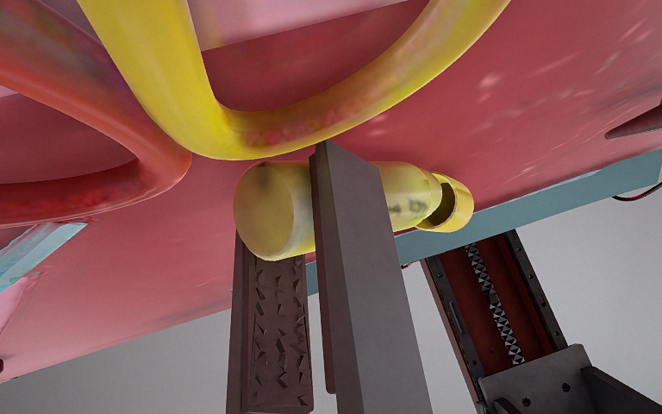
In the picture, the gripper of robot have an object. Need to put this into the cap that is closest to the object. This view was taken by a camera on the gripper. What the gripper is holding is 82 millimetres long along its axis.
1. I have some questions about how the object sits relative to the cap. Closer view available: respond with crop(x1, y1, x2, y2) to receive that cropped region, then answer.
crop(370, 140, 500, 270)
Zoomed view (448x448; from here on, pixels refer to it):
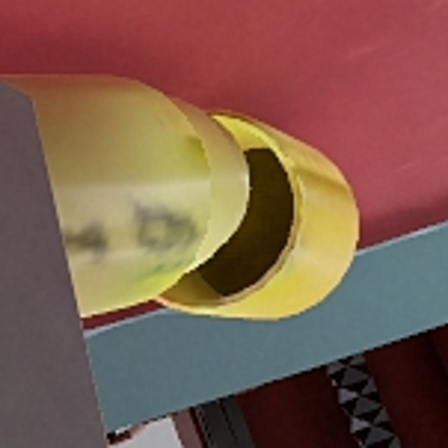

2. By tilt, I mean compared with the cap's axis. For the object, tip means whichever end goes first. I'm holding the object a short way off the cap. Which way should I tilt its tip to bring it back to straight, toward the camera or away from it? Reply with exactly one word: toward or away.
away

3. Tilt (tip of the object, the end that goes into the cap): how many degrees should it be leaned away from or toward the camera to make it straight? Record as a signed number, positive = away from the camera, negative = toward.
5°

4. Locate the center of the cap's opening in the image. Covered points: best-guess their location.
(203, 210)

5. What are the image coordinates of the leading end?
(177, 183)

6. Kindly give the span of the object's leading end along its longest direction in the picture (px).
153 px

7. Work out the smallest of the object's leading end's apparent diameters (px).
138 px

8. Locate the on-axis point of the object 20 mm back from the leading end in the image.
(87, 194)

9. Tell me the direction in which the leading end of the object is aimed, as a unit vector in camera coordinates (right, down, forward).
[0.63, -0.08, 0.78]

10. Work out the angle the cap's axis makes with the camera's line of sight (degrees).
19°

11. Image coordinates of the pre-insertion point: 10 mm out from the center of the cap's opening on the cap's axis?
(174, 202)

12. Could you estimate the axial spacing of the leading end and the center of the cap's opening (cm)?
0.85 cm

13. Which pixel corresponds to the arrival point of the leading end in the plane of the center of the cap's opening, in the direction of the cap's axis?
(202, 191)

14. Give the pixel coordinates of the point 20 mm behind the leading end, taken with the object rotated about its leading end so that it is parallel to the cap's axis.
(110, 162)
